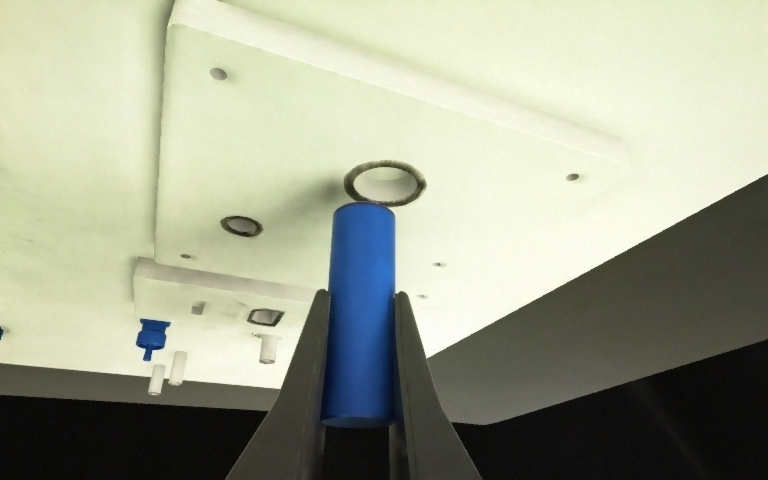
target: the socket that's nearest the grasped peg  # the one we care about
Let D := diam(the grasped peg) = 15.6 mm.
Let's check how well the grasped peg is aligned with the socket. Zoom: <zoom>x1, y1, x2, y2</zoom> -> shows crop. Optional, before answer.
<zoom>140, 50, 570, 480</zoom>
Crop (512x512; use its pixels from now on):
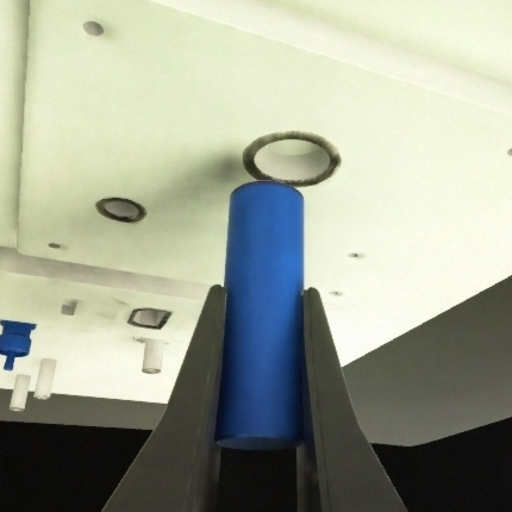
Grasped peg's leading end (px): (267, 198)
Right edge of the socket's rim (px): (330, 163)
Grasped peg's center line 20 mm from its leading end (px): (264, 286)
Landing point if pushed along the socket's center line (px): (268, 150)
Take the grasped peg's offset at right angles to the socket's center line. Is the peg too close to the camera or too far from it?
Too close
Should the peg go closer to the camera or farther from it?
Farther
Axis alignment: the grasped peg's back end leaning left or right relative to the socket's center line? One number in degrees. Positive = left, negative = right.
0.3
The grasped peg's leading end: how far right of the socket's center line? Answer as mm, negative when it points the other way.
-5.3
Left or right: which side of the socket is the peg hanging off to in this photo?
left
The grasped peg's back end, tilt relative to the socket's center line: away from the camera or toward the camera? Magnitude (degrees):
Away, 0.2°
